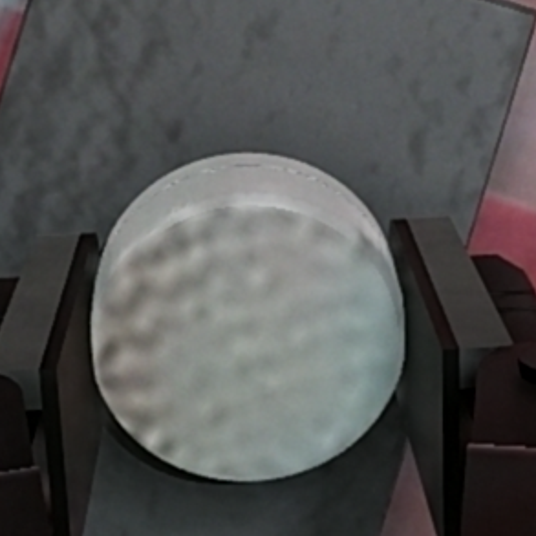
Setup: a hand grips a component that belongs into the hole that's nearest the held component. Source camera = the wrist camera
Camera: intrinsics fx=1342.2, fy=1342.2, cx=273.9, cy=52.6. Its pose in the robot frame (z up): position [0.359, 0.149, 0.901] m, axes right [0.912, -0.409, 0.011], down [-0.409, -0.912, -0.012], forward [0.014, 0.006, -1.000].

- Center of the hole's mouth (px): (221, 335)
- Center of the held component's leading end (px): (246, 292)
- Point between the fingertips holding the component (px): (248, 323)
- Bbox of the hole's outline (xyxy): [72, 186, 369, 484]
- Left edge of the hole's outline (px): (72, 335)
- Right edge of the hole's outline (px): (370, 334)
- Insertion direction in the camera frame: [-0.01, 0.01, 1.00]
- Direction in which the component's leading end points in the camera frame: [-0.04, -0.27, 0.96]
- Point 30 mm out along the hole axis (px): (213, 388)
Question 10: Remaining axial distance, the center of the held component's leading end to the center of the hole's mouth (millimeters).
Hard to tell from nearly end-on: about 8 to 27 mm. A look from the side would help.
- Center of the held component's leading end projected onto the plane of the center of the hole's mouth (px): (248, 267)
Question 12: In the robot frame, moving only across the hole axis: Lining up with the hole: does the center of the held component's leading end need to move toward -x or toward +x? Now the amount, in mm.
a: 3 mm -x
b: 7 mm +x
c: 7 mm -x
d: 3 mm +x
c
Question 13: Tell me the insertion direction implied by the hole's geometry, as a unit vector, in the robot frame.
[0.00, 0.00, -1.00]
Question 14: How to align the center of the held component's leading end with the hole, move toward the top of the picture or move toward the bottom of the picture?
Down
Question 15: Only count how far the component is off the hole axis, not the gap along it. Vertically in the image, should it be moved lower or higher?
Lower
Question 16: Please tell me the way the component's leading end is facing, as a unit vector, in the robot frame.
[0.09, 0.26, -0.96]
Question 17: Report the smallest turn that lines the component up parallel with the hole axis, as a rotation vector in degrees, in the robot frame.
[-15, 5, 0]
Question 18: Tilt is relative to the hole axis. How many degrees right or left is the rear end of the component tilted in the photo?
2° right.
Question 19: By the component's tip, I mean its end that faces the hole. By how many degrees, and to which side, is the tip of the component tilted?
2° to the left
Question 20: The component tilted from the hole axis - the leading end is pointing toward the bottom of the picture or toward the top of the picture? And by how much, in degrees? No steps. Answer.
16 deg up
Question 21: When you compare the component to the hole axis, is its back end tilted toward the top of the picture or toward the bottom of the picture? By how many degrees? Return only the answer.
16 deg down
